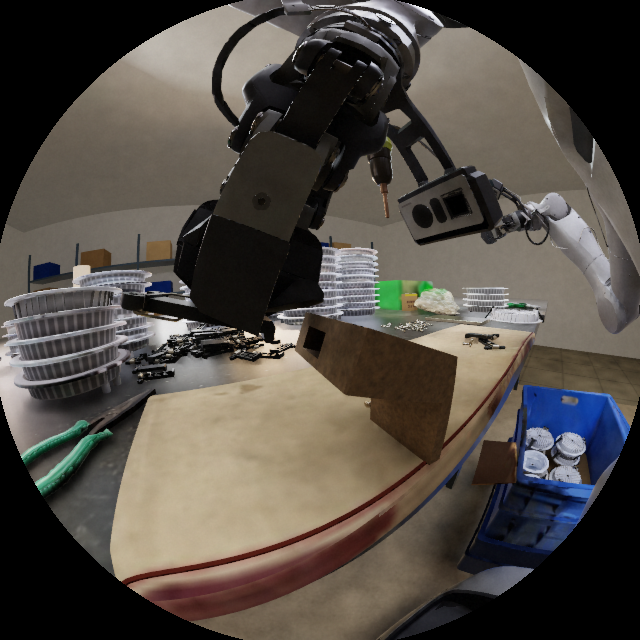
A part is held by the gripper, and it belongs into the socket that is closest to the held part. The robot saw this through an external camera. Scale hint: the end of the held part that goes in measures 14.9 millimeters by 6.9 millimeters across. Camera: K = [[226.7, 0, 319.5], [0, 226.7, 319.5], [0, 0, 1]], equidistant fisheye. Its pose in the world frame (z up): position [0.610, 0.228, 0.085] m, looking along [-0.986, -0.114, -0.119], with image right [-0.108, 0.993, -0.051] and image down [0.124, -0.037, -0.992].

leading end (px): [271, 329]
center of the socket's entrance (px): [313, 340]
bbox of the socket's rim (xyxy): [302, 325, 325, 359]
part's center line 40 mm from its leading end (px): [158, 307]
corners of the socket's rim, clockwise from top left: [309, 325], [325, 332], [317, 359], [302, 347]
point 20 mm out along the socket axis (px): [259, 326]
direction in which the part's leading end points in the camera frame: [0.91, 0.18, 0.37]
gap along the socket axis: 15.7 mm
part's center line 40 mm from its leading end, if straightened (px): [159, 296]
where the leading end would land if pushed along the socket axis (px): [313, 340]

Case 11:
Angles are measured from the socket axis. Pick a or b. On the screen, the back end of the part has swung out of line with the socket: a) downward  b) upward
a

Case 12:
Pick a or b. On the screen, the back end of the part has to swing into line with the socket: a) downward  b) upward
b

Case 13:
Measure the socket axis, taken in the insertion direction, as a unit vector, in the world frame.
[-0.44, 0.83, -0.35]

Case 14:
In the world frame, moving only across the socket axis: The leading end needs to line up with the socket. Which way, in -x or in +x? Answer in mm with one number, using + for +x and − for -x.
0.3

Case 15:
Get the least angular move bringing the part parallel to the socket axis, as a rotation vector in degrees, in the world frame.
[-5, -2, 1]

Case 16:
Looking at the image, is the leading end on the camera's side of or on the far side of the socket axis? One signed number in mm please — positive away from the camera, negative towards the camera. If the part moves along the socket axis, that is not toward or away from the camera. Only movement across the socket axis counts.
0.2

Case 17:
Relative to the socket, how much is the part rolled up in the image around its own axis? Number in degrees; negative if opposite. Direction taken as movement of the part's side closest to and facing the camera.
-1.3
